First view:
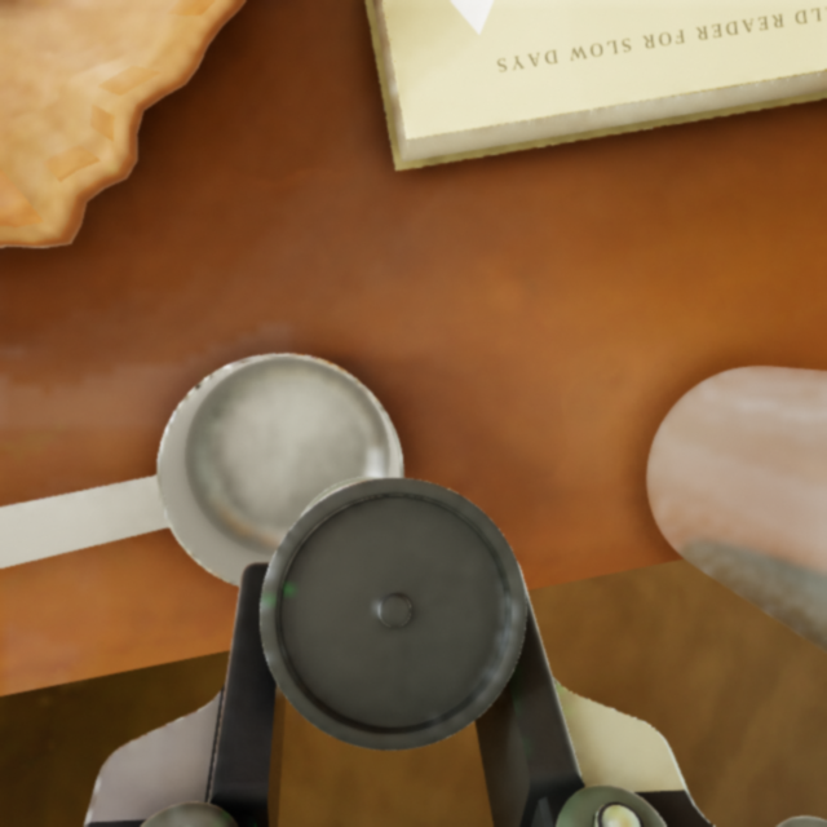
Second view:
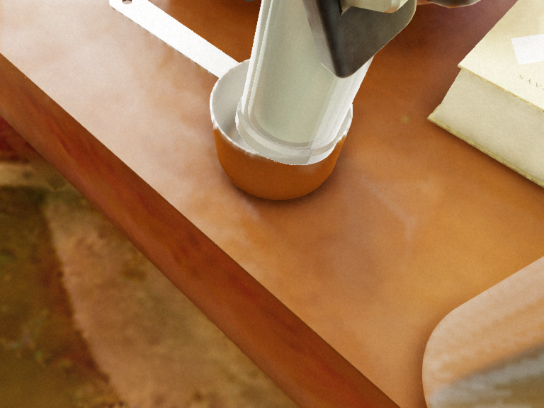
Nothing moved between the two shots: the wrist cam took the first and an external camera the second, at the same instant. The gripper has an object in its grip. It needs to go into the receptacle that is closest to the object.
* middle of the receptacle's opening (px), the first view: [281, 475]
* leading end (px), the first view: [368, 555]
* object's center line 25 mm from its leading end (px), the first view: [375, 569]
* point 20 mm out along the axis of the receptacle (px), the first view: [274, 495]
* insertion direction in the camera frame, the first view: [-0.10, -0.11, 0.99]
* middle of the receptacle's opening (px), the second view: [281, 102]
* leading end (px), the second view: [286, 127]
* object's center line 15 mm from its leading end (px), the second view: [299, 88]
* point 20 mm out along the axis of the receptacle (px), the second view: [286, 58]
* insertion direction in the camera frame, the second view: [-0.06, 0.51, 0.86]
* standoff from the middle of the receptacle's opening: 12.6 mm
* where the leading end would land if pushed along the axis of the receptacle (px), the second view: [283, 152]
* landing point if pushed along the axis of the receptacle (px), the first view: [366, 539]

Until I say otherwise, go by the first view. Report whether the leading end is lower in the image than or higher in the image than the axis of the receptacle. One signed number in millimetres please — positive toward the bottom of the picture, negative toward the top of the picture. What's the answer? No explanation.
+14.9

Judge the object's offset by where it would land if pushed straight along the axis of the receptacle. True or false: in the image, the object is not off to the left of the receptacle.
True

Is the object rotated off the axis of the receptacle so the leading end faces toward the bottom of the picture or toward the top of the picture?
down

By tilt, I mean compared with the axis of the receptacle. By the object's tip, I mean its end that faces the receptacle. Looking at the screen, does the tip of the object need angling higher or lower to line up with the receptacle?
Higher
